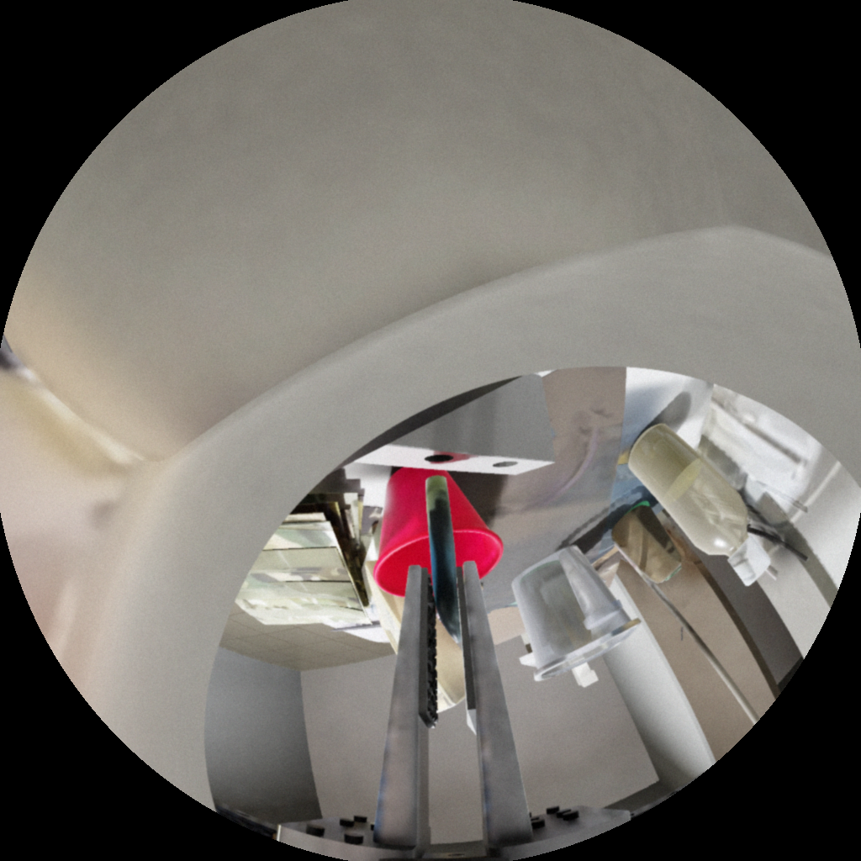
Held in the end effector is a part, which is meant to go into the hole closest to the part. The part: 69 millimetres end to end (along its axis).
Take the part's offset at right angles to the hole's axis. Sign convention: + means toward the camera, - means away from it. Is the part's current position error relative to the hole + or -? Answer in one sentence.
The error is -.
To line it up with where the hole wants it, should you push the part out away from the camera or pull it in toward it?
Pull in
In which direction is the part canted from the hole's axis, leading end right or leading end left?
Left
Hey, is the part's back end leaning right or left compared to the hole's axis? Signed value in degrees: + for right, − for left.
3
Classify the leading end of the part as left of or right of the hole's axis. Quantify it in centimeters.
0.16 cm left
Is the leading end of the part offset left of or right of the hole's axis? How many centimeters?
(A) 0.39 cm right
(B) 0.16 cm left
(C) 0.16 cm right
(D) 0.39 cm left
B
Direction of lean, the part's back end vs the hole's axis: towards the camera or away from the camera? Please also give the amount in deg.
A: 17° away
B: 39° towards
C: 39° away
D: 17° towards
D
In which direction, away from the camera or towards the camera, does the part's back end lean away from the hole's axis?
Towards
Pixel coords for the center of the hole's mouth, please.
(438,458)
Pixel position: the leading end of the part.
(435,480)
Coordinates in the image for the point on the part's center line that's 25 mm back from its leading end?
(440,534)
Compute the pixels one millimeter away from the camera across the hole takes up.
0.6
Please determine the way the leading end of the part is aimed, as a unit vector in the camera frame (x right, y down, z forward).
[-0.07, -0.80, 0.59]
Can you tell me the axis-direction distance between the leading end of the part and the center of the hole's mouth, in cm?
0.86
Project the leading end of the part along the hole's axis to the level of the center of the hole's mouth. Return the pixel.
(435,461)
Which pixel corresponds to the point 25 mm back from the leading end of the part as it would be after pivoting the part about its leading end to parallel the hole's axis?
(437,537)
